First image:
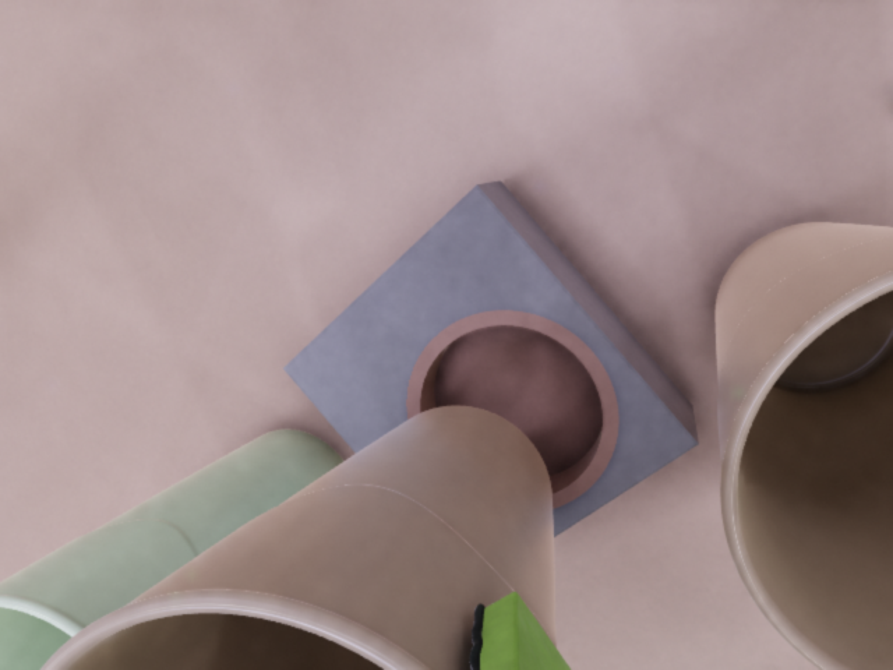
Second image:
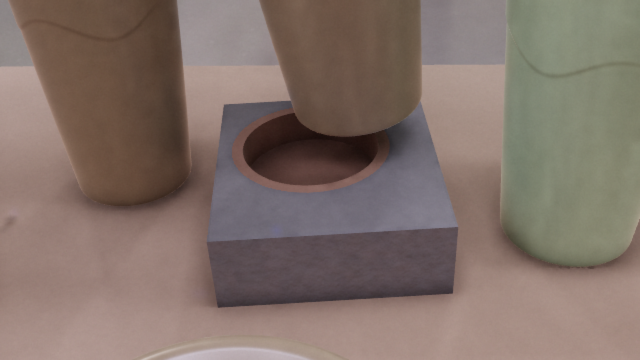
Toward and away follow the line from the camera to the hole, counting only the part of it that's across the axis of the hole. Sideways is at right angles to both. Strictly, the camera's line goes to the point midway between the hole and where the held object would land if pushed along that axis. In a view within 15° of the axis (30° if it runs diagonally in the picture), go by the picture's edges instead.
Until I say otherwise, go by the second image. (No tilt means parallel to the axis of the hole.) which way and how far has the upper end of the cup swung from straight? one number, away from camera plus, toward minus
-2°
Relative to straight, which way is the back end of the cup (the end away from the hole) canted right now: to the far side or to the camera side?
Camera side
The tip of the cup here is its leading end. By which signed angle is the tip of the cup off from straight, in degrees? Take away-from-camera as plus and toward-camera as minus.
+2°
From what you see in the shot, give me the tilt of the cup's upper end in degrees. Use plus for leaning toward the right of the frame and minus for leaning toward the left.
-7°
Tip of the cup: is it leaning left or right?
Right.
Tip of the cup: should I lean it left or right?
Left.
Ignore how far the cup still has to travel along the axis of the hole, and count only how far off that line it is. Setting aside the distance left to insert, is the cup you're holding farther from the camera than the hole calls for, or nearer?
Farther
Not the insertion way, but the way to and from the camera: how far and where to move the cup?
10 mm closer to the camera
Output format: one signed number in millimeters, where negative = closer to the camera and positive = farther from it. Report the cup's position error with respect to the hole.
10
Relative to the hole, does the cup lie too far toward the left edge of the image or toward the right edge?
It lies too far toward the right edge.
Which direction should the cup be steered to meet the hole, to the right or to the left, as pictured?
It should be steered to the left.
